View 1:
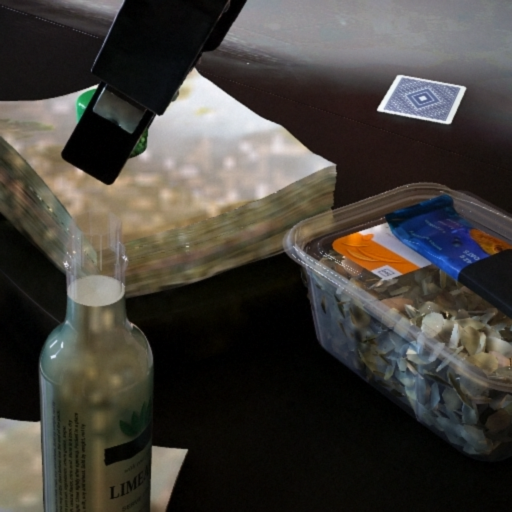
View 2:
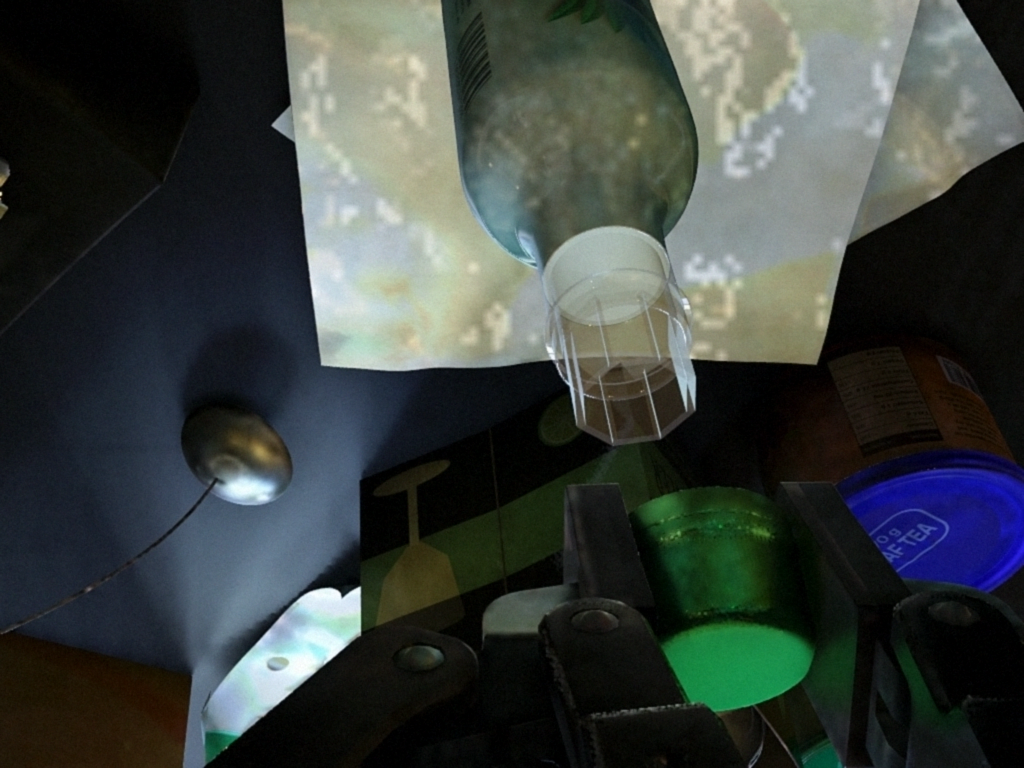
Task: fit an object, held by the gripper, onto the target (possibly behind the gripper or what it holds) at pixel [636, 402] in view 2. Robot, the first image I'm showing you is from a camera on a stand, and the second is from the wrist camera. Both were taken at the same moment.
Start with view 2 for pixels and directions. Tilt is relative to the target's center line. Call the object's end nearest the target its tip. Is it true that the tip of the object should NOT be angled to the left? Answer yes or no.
no
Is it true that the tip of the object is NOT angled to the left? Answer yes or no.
yes
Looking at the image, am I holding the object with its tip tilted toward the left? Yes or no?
No
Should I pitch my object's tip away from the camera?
Yes.
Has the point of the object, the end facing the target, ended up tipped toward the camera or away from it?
Toward the camera
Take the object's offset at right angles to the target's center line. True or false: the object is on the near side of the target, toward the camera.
True
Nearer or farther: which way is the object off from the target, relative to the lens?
Nearer
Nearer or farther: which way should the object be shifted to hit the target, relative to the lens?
Farther
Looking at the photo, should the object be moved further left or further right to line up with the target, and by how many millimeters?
Further left, 4.0 mm
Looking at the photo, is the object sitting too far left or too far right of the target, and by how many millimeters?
Too far right, 4.0 mm
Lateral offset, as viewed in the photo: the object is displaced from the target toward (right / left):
Right
